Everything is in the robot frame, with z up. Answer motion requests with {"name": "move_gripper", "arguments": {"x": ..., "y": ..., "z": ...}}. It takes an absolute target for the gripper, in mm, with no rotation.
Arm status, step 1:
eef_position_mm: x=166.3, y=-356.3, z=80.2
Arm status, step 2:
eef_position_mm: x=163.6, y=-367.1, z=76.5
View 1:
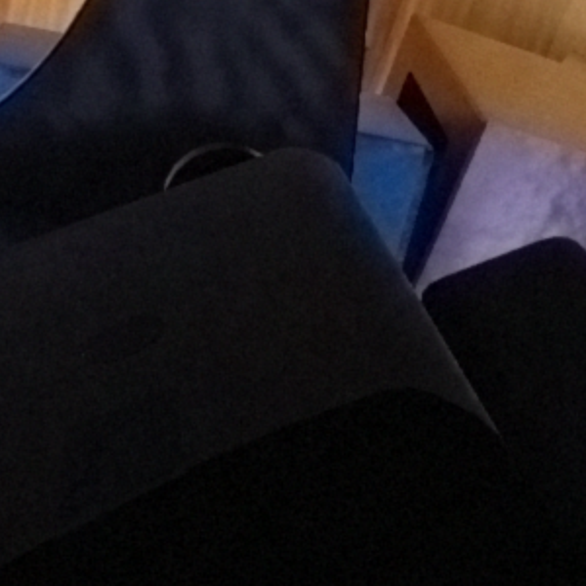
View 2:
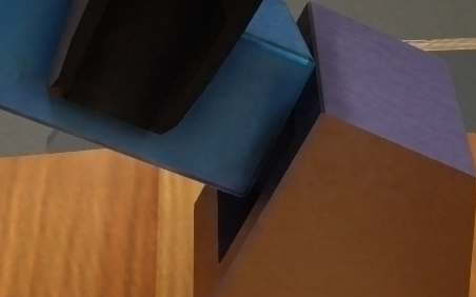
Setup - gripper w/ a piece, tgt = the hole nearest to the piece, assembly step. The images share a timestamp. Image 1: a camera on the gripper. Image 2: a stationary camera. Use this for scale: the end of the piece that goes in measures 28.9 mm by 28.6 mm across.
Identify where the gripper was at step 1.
x=166.3, y=-356.3, z=80.2
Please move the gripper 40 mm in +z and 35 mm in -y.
{"name": "move_gripper", "arguments": {"x": 163.6, "y": -402.1, "z": 116.5}}
